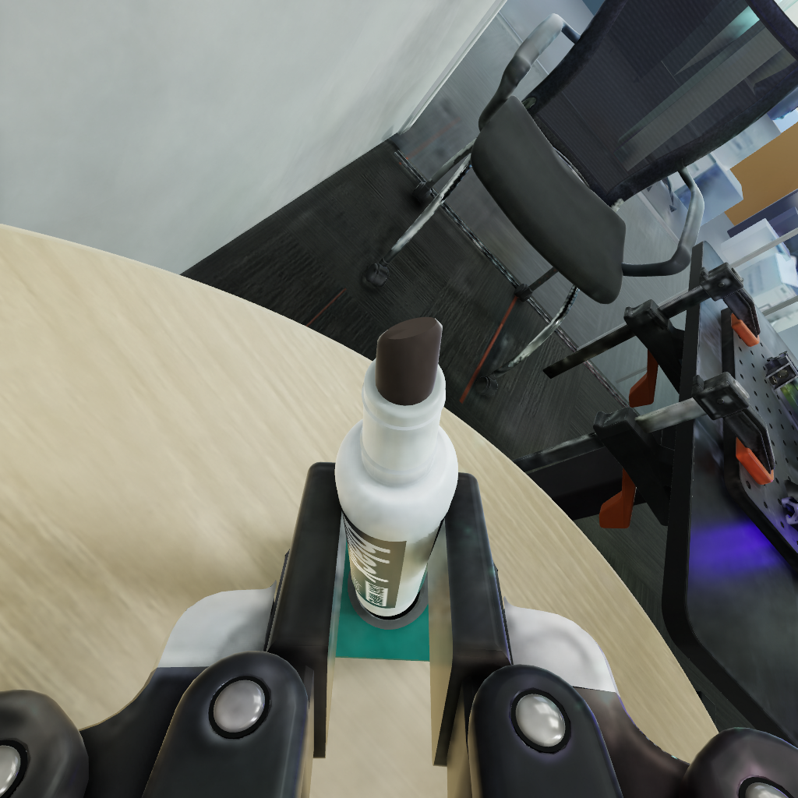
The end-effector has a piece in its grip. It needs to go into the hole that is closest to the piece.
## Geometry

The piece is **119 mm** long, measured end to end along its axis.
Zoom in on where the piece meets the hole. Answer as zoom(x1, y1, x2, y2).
zoom(300, 510, 460, 670)
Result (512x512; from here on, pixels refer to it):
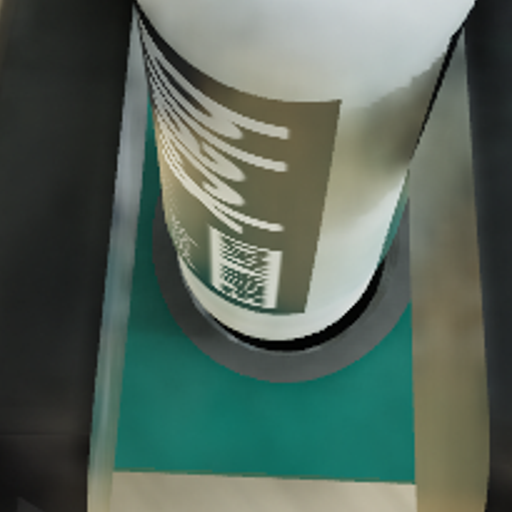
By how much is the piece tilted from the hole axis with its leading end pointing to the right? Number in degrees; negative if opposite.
-1
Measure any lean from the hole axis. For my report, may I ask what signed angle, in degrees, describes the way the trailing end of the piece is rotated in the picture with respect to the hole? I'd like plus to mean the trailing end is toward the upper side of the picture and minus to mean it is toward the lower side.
+7°
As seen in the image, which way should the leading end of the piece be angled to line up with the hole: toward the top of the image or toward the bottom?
top
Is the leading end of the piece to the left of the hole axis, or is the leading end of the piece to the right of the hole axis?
left
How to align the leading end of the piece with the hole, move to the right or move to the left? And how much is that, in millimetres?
right, 0.9 mm
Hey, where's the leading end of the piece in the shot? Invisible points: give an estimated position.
[278, 231]
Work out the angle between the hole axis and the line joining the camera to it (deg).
3°
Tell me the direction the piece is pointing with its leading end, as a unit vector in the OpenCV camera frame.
[-0.04, 0.50, 0.86]
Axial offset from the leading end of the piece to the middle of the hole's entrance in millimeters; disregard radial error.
Unclear from nearly end-on: about 0 to 12 mm. A side view would help.
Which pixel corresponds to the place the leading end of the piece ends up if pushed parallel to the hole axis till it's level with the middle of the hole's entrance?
[278, 232]
